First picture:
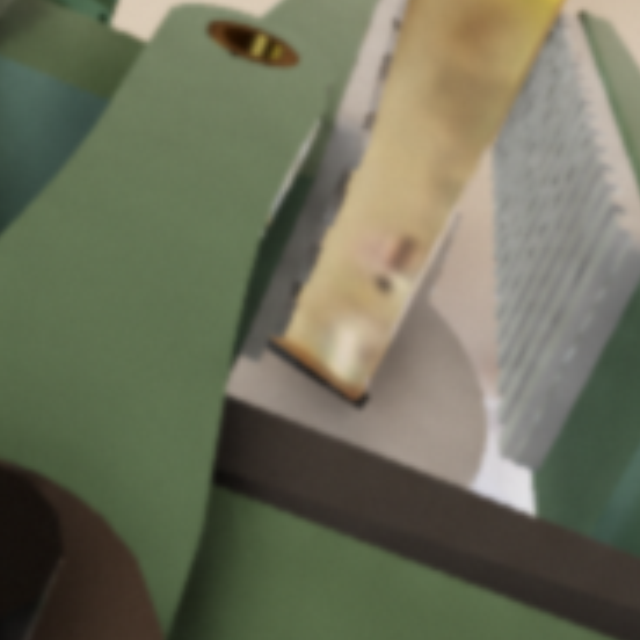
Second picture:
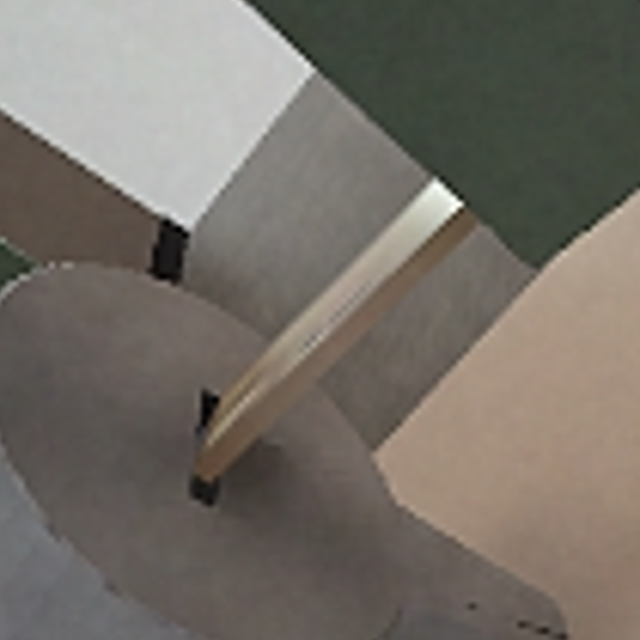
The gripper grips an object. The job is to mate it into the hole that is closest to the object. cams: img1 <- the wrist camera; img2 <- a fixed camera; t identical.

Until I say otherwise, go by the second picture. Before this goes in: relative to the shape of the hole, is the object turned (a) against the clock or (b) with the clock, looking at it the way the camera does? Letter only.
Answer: b
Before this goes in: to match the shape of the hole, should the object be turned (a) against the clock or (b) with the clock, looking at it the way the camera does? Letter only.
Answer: a
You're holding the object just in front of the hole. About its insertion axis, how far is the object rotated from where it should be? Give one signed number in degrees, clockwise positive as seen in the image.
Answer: +11.4°
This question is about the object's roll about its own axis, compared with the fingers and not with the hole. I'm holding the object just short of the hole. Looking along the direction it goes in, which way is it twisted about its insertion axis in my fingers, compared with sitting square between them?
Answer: Clockwise
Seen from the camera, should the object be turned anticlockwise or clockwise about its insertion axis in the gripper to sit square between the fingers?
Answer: Anticlockwise
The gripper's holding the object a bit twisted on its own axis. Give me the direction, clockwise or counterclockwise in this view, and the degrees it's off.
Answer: Clockwise, 26.2°
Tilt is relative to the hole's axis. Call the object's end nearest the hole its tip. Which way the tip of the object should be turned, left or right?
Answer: It should be turned to the right.
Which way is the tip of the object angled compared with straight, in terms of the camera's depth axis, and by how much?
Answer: Toward the camera, 3.7°
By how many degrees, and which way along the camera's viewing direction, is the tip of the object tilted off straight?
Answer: 3.7° toward the camera
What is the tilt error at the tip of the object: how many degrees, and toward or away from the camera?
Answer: 3.7° toward the camera
